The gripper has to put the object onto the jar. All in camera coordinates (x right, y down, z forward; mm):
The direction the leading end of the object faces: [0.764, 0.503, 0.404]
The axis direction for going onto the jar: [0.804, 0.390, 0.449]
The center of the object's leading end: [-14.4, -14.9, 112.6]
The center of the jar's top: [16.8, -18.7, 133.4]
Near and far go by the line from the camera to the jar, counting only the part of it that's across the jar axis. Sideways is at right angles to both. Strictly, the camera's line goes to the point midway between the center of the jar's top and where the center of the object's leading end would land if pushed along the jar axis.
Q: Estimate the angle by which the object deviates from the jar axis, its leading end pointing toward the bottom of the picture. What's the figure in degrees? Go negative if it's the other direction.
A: +6.5
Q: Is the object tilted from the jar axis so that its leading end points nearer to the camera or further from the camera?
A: Nearer
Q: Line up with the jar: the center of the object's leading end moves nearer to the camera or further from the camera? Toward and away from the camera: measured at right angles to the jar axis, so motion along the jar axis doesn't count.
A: Further
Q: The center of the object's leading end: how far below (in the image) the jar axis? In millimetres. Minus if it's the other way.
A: +16.0
